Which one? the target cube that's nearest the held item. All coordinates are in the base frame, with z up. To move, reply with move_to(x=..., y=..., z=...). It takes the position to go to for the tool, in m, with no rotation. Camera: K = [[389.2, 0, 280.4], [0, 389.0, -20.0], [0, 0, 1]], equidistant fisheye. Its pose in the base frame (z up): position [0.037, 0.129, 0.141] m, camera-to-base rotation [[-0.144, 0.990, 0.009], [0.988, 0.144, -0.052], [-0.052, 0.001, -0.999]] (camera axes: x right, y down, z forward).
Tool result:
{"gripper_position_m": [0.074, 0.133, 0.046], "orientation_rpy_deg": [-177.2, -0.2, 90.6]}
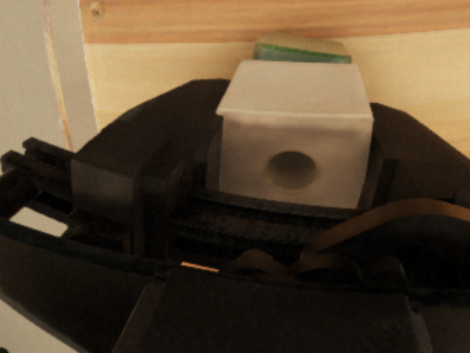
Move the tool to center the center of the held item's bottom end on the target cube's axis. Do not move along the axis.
move_to(x=0.074, y=0.133, z=0.046)
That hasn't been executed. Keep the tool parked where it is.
move_to(x=0.074, y=0.133, z=0.046)
